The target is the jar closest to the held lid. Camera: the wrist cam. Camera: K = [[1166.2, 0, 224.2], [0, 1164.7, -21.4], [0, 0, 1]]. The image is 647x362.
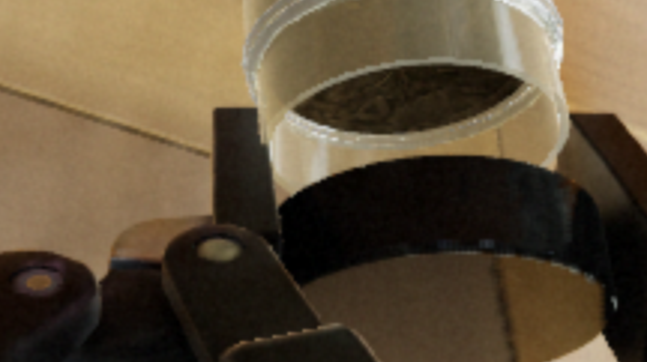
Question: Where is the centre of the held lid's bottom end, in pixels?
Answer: (427, 236)

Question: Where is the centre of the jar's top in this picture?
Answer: (413, 144)

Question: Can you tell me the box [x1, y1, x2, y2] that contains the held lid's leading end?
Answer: [260, 153, 599, 302]

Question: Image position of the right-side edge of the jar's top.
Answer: (571, 125)

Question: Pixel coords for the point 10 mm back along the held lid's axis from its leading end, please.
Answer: (435, 307)

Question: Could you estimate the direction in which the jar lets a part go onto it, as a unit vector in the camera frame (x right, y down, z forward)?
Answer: [-0.02, -0.78, 0.62]

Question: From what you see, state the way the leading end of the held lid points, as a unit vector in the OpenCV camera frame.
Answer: [0.00, -0.79, 0.62]

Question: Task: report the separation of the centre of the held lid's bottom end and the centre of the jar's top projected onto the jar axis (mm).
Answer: 7.9 mm

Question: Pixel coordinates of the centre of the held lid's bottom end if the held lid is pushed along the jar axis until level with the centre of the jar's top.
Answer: (420, 184)

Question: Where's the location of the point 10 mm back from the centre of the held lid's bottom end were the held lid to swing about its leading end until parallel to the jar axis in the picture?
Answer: (437, 307)

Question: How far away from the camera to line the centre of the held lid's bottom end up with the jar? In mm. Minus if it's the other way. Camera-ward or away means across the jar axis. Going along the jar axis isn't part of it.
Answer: -11.2
